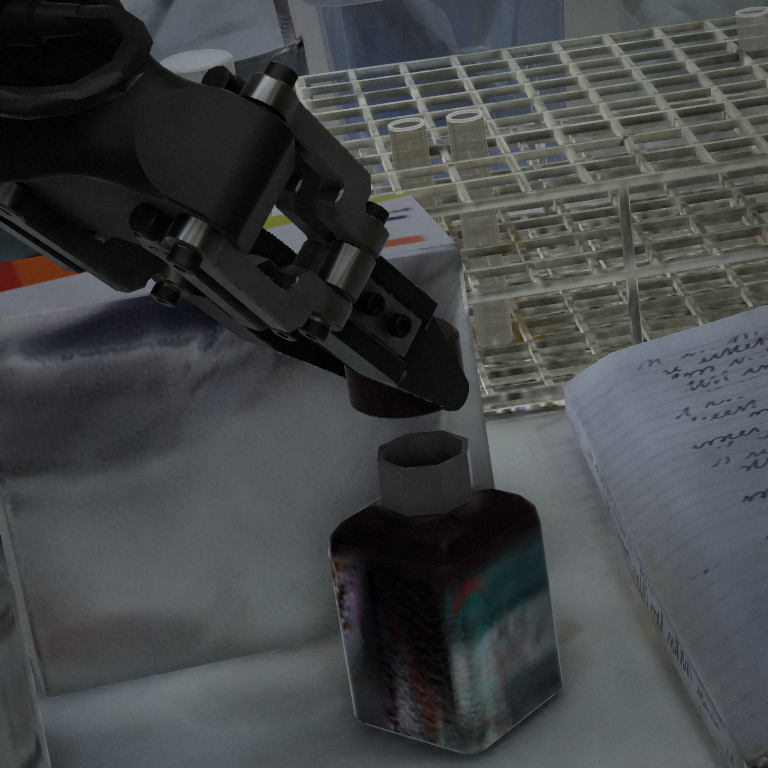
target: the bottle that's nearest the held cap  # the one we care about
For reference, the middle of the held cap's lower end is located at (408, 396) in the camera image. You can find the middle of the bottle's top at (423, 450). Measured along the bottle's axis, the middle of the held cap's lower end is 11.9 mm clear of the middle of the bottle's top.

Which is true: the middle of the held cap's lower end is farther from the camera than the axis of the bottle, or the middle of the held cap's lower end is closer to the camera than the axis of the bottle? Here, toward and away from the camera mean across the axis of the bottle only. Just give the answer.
farther

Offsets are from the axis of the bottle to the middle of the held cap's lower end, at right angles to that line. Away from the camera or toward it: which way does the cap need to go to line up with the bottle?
toward

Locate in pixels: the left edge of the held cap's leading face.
(349, 403)

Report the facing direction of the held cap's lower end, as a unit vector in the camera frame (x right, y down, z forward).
[0.12, 0.92, 0.38]

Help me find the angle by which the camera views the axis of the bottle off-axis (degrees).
66

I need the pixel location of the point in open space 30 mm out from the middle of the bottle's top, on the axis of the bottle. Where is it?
(408, 329)

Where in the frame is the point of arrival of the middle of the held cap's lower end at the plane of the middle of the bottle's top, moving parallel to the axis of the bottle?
(414, 442)
